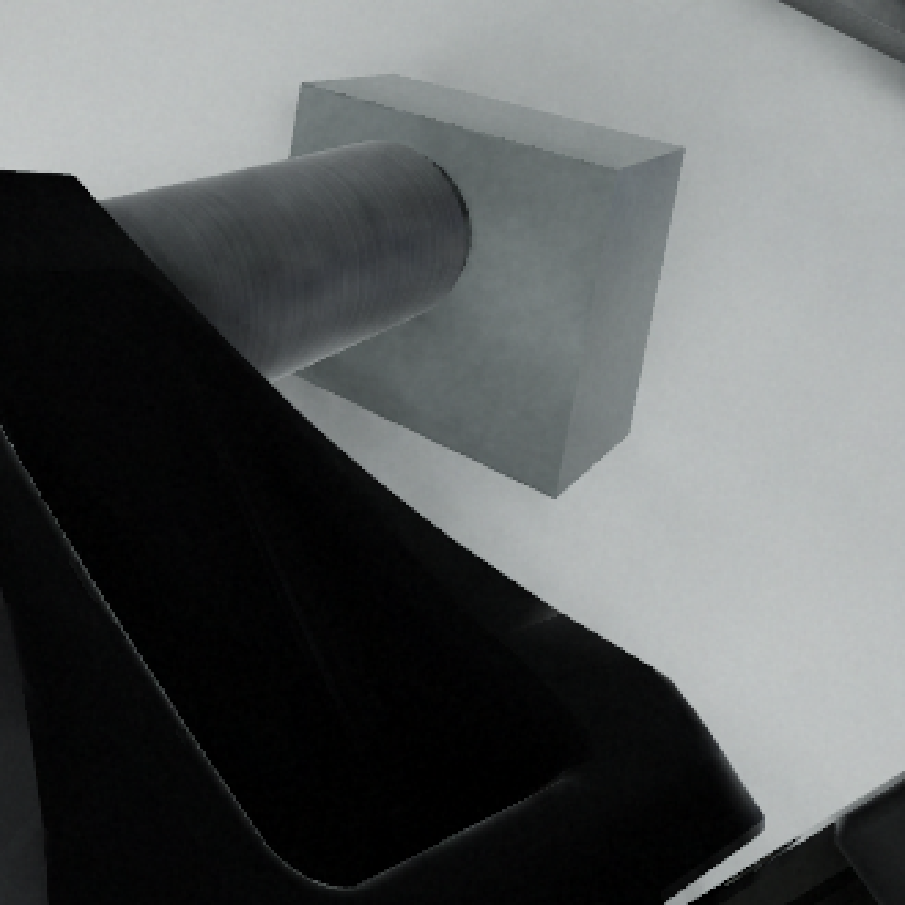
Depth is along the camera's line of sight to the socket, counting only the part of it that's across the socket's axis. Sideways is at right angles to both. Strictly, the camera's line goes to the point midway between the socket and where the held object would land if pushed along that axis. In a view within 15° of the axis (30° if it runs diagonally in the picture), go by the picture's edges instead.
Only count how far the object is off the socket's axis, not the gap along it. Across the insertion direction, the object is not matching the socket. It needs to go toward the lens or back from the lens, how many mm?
Back from the lens, 18 mm.
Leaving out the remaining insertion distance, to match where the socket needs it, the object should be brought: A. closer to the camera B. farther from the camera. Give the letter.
B
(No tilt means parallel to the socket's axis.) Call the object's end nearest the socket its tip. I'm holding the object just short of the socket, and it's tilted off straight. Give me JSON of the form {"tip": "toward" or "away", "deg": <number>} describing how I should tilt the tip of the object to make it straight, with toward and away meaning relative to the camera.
{"tip": "away", "deg": 3.2}
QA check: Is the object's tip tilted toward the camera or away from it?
The tip is tilted 3.2° toward the camera.
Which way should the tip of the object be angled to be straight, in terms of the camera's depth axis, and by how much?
Away from the camera, 3.2°
